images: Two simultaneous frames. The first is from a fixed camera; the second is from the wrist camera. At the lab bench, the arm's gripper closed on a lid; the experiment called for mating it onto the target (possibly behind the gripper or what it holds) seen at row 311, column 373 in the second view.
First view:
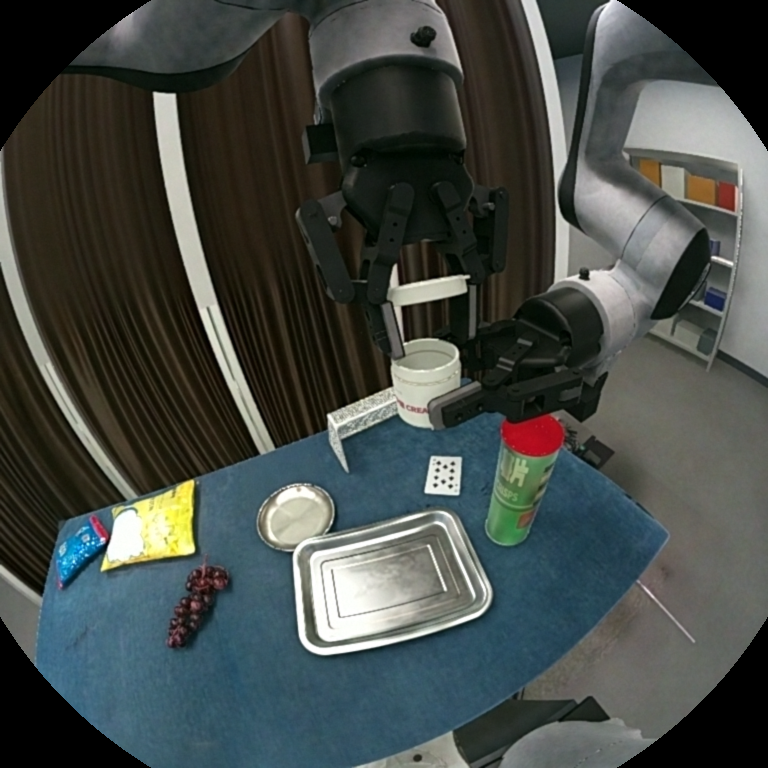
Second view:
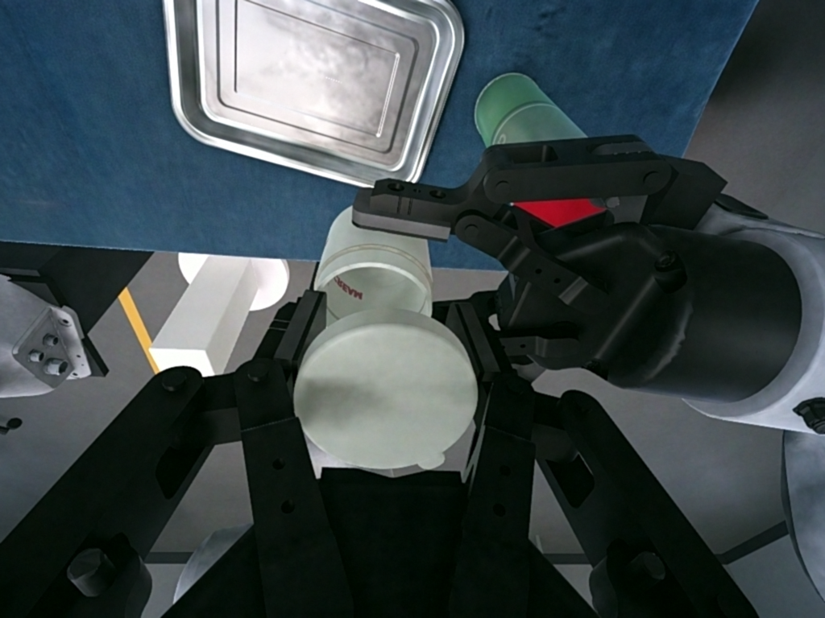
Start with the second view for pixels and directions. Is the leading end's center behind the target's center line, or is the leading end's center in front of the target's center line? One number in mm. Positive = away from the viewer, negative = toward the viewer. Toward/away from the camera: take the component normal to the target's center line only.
-3.1

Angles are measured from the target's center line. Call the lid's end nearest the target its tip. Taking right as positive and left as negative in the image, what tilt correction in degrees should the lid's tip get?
1.5°

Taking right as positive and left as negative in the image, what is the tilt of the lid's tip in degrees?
-1.5°

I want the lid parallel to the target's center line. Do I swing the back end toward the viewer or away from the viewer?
Away

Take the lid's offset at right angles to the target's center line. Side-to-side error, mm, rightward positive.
6.1 mm

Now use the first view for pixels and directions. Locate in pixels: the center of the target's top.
(424, 353)

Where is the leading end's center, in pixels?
(425, 298)

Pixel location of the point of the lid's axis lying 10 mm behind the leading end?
(422, 282)

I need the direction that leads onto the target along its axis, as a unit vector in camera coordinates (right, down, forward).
[0.14, 0.83, 0.54]

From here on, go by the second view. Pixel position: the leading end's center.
(386, 383)

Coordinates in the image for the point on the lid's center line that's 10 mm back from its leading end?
(387, 405)

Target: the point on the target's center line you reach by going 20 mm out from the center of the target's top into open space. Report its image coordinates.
(370, 350)

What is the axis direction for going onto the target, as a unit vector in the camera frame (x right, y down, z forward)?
[-0.02, -0.67, 0.74]

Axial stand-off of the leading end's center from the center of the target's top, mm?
36.2 mm

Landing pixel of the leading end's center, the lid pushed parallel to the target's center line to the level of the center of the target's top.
(389, 305)

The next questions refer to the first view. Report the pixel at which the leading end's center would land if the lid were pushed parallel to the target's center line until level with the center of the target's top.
(430, 348)
